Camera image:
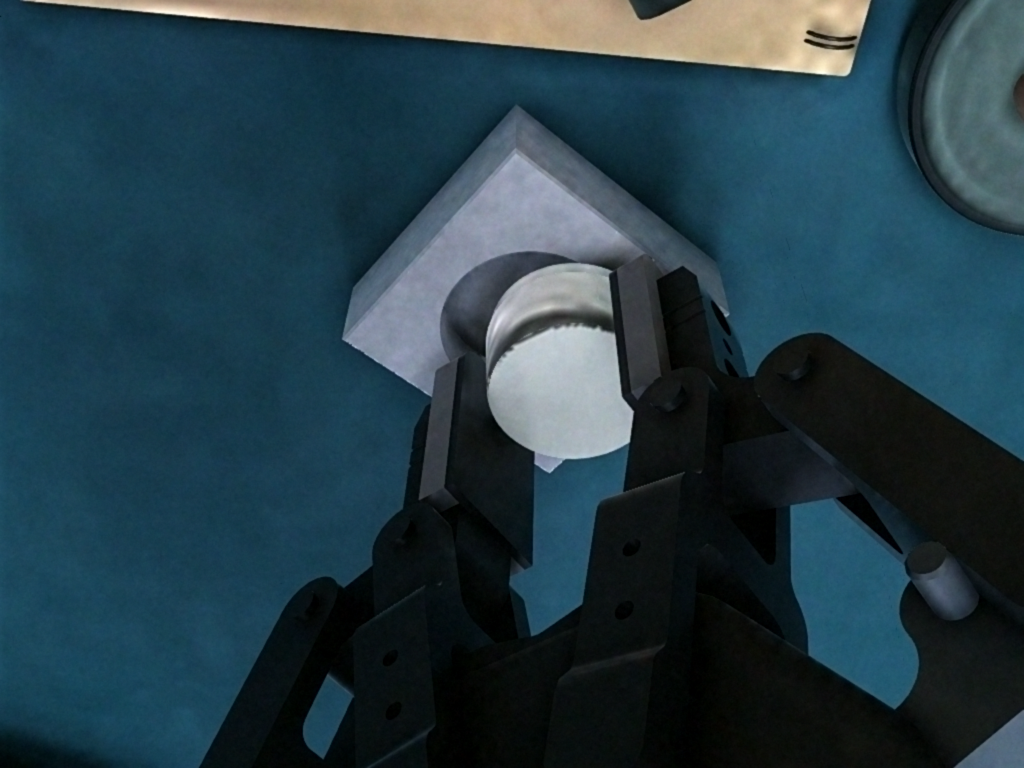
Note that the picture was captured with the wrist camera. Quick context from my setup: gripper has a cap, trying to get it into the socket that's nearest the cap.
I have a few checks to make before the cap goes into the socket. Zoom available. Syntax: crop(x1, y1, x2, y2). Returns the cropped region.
crop(300, 130, 710, 540)
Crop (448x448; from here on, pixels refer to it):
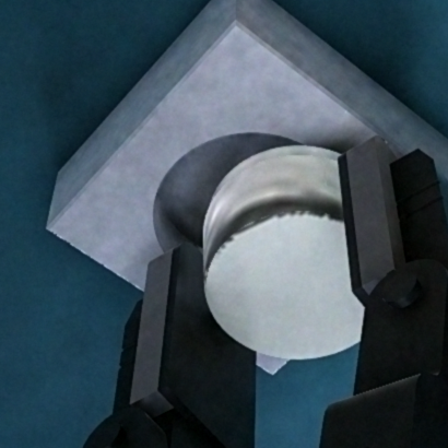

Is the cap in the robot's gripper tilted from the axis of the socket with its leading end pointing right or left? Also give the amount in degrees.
1° right

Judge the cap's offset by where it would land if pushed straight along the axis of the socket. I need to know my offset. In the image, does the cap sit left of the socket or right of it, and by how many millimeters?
Right of it, 7.6 mm

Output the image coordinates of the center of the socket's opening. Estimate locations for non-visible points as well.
(251, 218)

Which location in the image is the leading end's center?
(296, 221)

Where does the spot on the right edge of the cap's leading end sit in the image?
(386, 218)

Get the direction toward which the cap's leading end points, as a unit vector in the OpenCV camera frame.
[0.02, -0.60, 0.80]

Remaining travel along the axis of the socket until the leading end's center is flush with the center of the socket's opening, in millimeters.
1.2 mm

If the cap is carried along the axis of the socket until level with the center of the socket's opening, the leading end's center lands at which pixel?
(296, 217)

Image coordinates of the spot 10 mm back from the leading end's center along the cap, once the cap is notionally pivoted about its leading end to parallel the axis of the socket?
(299, 255)

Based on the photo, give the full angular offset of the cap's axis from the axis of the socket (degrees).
1
